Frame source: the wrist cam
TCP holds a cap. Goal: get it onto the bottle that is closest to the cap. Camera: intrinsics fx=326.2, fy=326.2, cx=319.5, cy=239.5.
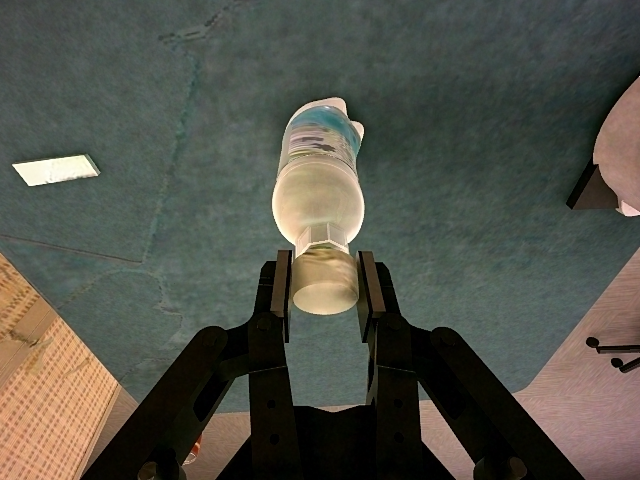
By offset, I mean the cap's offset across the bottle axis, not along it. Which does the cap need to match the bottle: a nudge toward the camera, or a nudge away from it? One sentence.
It needs a nudge toward the camera.
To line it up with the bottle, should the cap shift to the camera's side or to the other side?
the camera's side
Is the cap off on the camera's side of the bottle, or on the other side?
the other side
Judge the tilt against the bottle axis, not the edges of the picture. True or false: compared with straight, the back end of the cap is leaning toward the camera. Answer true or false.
false
